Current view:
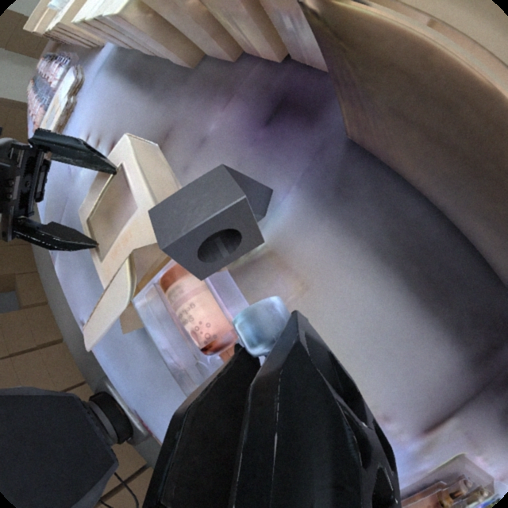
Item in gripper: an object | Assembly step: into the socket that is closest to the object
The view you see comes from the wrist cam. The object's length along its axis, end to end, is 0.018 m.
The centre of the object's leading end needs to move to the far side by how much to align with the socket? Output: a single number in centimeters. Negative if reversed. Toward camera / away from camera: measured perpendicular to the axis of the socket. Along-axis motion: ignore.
0.47
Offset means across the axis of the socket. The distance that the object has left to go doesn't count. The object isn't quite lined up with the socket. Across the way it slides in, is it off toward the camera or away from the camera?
toward
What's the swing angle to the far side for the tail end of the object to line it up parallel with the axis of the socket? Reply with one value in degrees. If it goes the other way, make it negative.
1
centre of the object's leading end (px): [256, 311]
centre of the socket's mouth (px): [220, 246]
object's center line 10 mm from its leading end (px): [271, 338]
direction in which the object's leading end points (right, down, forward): [-0.46, -0.75, 0.48]
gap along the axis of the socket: 3.05 cm
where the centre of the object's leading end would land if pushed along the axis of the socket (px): [217, 240]
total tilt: 1 deg
